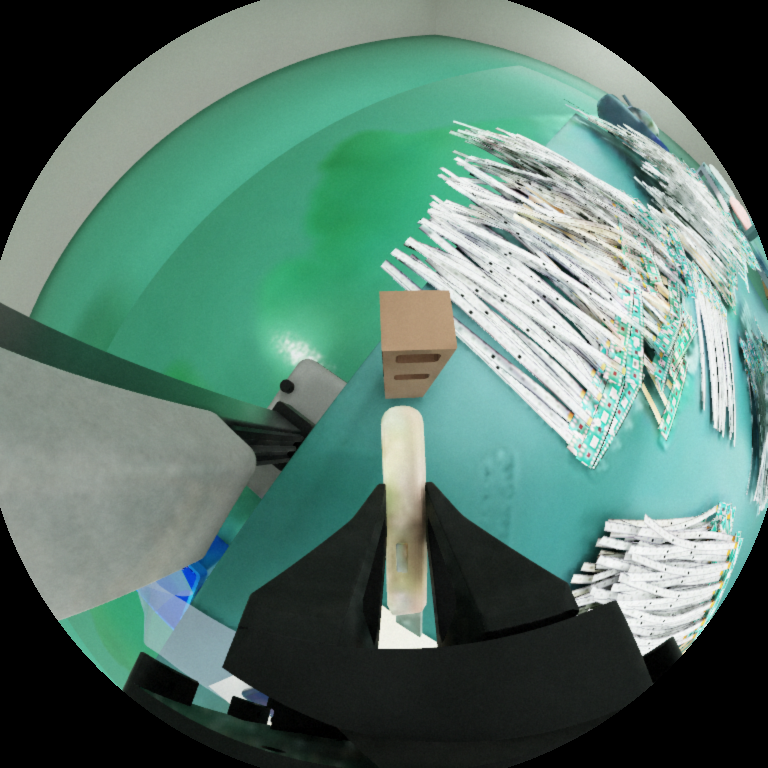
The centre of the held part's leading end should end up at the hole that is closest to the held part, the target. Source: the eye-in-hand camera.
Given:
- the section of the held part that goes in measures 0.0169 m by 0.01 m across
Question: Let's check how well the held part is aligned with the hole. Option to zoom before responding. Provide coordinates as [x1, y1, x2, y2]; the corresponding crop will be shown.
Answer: [260, 330, 510, 580]
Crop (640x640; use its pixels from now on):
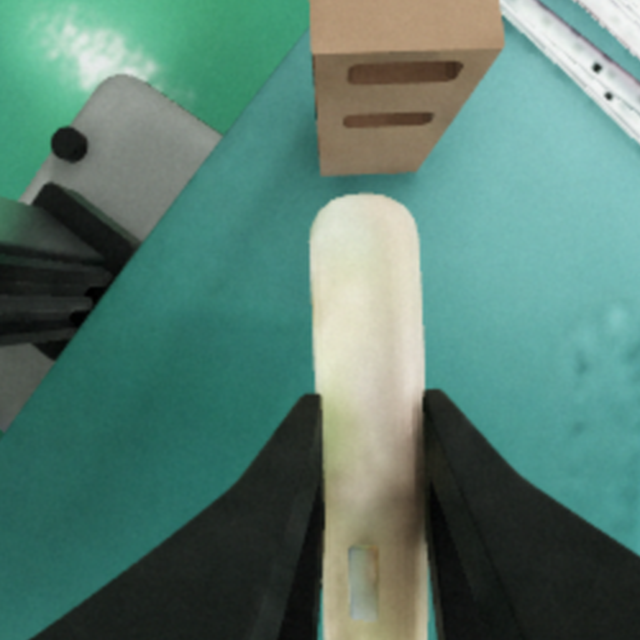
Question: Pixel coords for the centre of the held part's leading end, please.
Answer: (362, 195)
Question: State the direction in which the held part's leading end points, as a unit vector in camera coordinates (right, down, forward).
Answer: [-0.03, -0.98, 0.21]
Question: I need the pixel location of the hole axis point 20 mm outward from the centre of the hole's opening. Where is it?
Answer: (412, 193)
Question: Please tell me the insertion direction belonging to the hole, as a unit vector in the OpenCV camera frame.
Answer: [-0.04, -0.98, 0.21]
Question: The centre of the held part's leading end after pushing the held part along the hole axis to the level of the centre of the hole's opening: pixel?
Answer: (356, 82)
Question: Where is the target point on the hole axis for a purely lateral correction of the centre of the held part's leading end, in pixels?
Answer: (412, 190)
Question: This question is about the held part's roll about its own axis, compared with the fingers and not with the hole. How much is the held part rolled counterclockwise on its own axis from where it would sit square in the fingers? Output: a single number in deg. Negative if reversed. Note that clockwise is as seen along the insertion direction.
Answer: +20
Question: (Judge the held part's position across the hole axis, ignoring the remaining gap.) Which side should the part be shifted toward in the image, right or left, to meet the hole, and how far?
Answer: Right, 8.0 mm
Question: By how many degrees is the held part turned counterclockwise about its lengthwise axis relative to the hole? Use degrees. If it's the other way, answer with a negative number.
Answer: +23
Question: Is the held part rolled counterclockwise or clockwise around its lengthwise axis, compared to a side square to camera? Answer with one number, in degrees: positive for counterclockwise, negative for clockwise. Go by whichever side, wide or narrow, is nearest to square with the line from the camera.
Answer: +20
